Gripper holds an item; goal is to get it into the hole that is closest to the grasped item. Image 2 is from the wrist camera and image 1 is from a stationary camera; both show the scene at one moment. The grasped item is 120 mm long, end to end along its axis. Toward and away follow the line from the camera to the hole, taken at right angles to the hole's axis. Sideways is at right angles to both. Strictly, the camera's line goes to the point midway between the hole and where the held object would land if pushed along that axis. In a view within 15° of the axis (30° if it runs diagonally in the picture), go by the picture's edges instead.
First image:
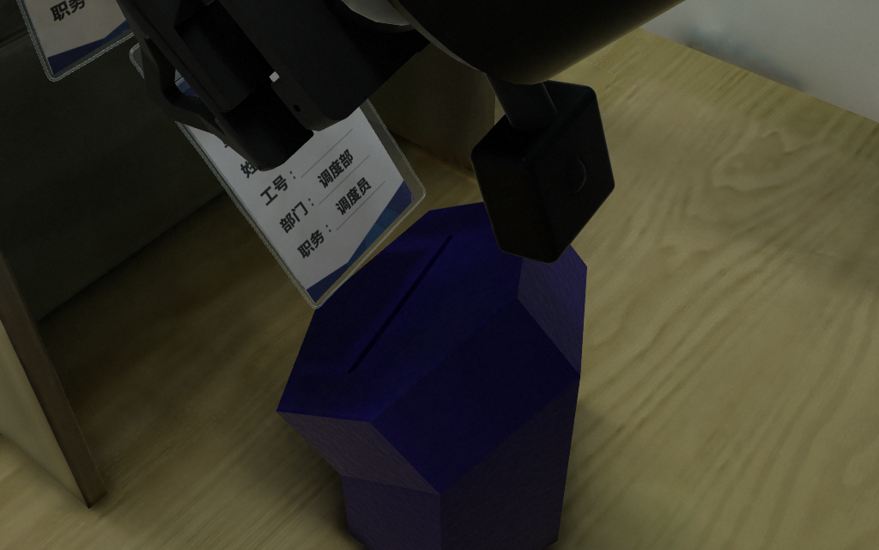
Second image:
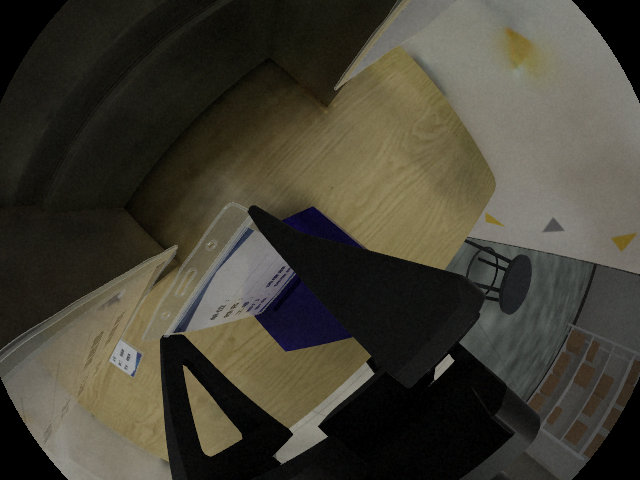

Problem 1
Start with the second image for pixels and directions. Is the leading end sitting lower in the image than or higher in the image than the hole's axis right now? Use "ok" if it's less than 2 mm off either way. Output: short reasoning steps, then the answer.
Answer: Leading end at (289, 281), hole at (298, 281)
Gap along the axis ≈ 25.5 mm
Pushed straight in, it lands at (302, 280)
Its miss has a component of 1.1 px up in the image
Scale that way ≈ 1.1 px/mm
Offset = 1.1 / 1.1 = 1.0 mm
Final answer: ok

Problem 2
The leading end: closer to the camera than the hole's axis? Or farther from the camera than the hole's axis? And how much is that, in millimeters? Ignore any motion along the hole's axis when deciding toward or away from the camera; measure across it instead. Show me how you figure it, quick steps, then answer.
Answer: The second image: leading end at (289, 281), hole at (298, 281)
The first image: leading end at (374, 251), hole at (403, 301)
Let g be the gap along the axis, d the offset away from the second image's camera, and s the offset downward in the second image
s ≈ -1.0 mm
In the second image it looks 7.0 mm out along the axis: 0.44 g + 0.9 d = 7.0
In the first image it looks 23.1 mm out along the axis: 0.91 g + 0.11 d - 0.4 s = 23.1
Solving: g = 25.5 mm, d = -4.7 mm
Final answer: 4.7 mm closer

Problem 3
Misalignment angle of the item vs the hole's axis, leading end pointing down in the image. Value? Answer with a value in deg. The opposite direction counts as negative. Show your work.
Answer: Leading end at (289, 281)
50 mm back along its center line: (260, 282)
If it were straight, that would be at (252, 283)
The difference has a component of 1.2 px up in the image
At about 1.61 px/mm, that's 1.2 / 1.61 = 0.7 mm
Its tail end leans asin(0.7 / 50) = 1° that way, so its leading end points down in the image
Final answer: 1

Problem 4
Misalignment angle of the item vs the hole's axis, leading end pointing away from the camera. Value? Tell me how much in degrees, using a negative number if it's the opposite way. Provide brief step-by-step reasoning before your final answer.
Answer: Leading end at (289, 281)
50 mm back along its center line: (260, 282)
If it were straight, that would be at (252, 283)
The difference has a component of 7.9 px closer to the camera
At about 1.3 px/mm, that's 7.9 / 1.3 = 6.1 mm
Its tail end leans asin(6.1 / 50) = 7° that way, so its leading end points farther from the camera
Final answer: 7

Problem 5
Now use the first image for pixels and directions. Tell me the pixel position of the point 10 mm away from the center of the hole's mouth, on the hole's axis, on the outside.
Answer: (388, 285)

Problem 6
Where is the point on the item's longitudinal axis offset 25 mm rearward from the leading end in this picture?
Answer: (342, 203)

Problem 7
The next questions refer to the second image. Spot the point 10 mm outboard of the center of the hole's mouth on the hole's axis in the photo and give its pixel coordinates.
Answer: (293, 282)

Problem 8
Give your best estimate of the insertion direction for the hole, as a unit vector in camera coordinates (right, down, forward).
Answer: [0.35, 0.12, 0.93]

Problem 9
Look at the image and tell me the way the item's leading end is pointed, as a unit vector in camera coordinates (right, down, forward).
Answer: [0.24, 0.15, 0.96]

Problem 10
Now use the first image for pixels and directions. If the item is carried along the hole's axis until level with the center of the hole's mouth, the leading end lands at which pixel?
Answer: (411, 294)
